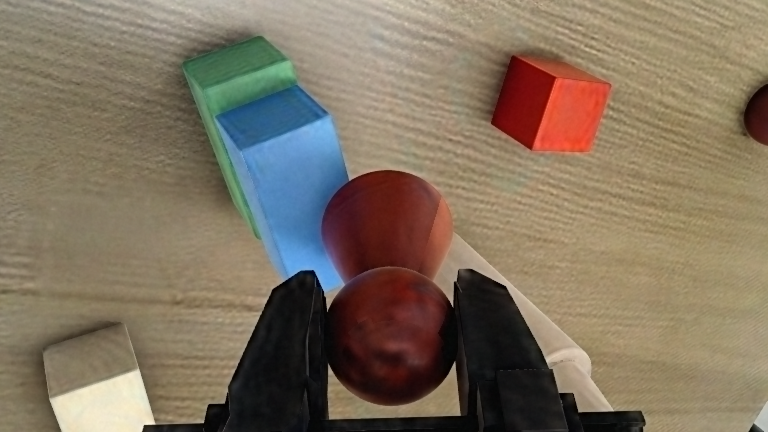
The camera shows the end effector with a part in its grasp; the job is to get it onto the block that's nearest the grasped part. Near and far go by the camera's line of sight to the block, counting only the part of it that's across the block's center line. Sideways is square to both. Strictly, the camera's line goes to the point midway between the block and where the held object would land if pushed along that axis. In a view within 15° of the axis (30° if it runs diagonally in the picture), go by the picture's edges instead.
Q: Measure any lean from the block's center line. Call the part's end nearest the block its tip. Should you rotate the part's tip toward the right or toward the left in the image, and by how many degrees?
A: Toward the left, 17.7°
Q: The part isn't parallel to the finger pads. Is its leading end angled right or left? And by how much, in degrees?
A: 0.5 deg left
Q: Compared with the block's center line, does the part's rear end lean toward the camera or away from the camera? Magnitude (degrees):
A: 18.2 deg toward
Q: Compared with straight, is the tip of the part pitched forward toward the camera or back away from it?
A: The tip is pitched back away from the camera.
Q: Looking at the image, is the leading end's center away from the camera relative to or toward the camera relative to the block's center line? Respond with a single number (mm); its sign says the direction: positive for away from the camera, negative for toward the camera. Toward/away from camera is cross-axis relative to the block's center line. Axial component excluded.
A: +12.6
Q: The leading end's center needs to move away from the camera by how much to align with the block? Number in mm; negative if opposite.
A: -12.6
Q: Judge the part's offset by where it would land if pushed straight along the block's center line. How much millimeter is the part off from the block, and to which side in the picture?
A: 13.9 mm to the right
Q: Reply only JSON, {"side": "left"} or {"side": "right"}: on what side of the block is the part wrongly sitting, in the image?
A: {"side": "right"}
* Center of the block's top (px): (313, 216)
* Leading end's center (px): (387, 229)
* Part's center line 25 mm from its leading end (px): (388, 270)
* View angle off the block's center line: 34.8 deg
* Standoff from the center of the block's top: 12.5 mm
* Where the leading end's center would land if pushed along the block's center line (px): (369, 211)
